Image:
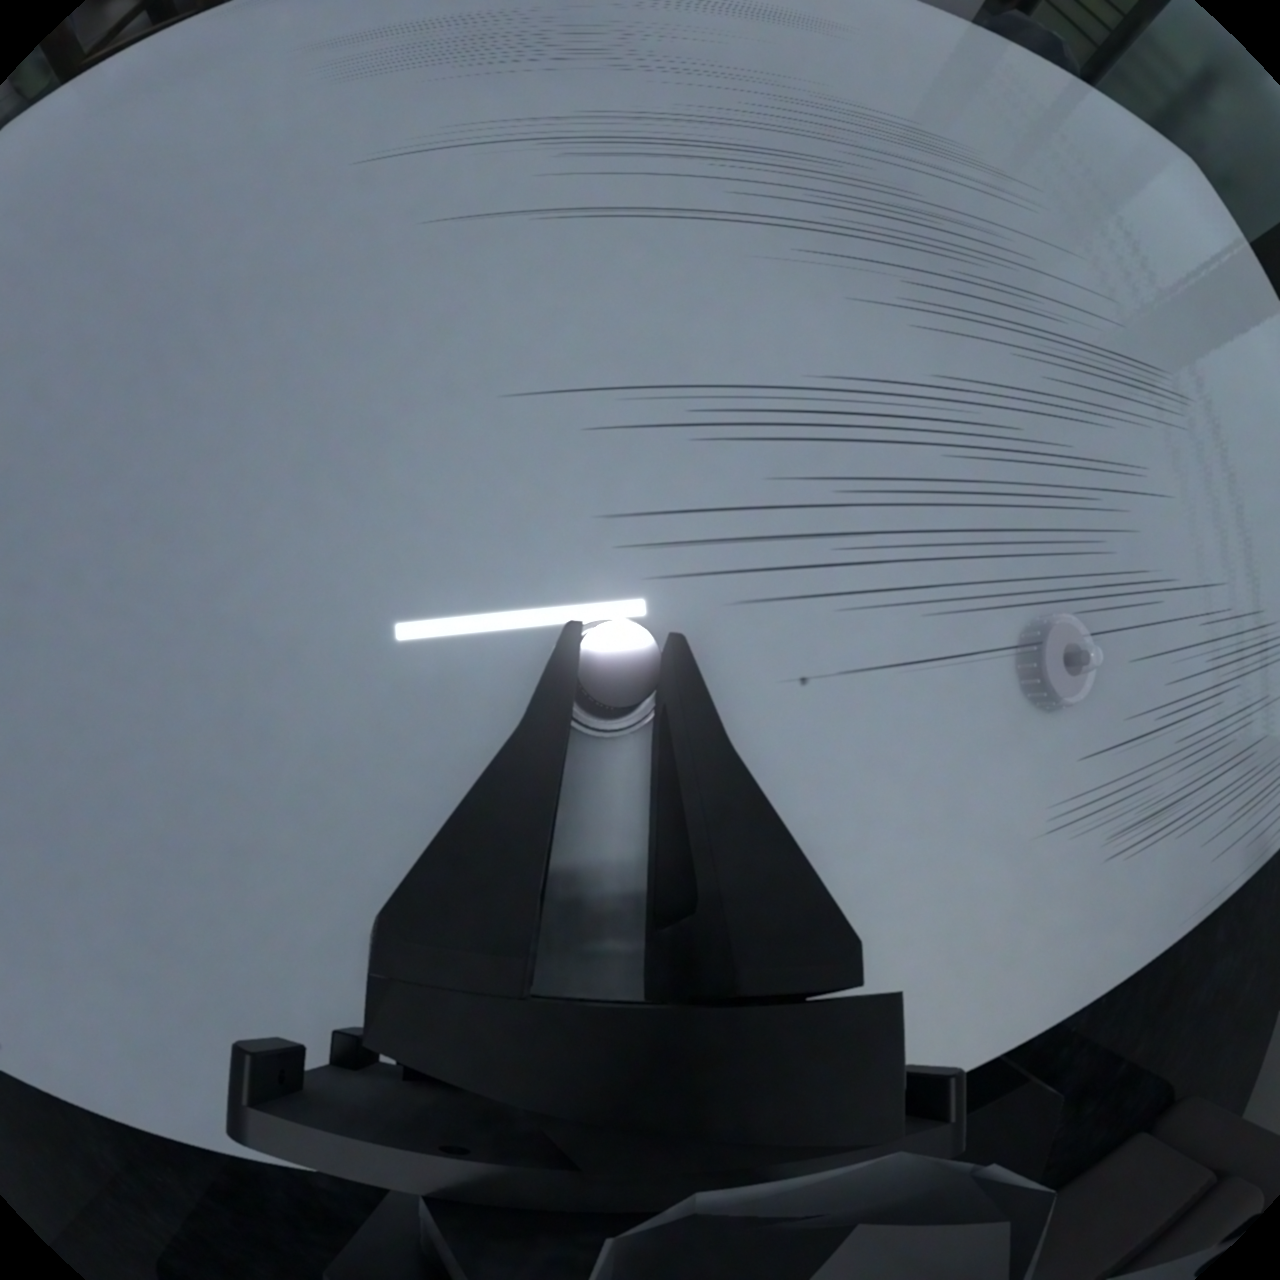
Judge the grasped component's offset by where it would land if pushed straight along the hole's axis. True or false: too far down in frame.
False

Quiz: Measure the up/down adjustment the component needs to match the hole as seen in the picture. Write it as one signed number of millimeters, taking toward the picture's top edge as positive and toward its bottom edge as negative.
-2 mm

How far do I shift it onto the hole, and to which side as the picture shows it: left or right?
2 mm to the left

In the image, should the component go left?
Yes

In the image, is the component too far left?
No
